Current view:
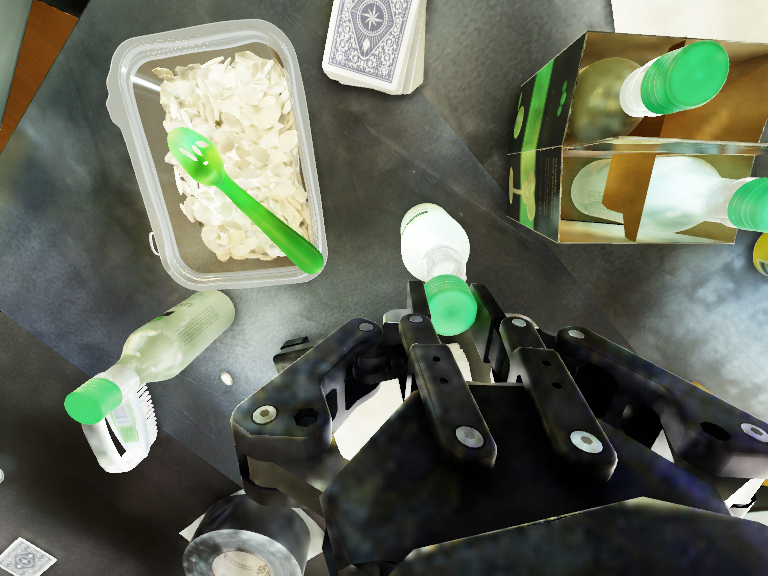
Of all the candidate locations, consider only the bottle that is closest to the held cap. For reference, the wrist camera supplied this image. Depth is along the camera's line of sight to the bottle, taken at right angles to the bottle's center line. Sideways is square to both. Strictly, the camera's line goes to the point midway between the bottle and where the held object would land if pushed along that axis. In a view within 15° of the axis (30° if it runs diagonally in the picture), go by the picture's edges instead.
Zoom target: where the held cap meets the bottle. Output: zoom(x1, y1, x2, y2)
zoom(390, 240, 490, 340)
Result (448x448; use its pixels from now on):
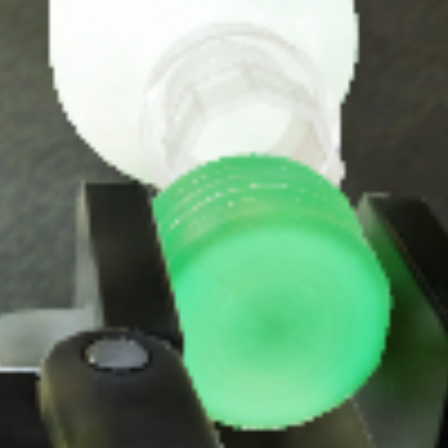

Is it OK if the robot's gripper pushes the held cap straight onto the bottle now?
Not yet. Tilt the held cap's tail end 5 deg nearer to the camera, pivoting on its leading end. Move the held cap 4.9 mm to the right and 4.0 mm nearer to the camera. Then push it straight on.
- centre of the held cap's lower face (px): (242, 252)
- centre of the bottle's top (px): (257, 172)
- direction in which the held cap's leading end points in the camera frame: [0.00, -0.41, 0.91]
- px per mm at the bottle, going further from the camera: 8.0
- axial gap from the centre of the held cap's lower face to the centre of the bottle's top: 11.8 mm
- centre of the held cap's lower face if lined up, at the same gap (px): (272, 205)
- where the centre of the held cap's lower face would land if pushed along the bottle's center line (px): (229, 217)
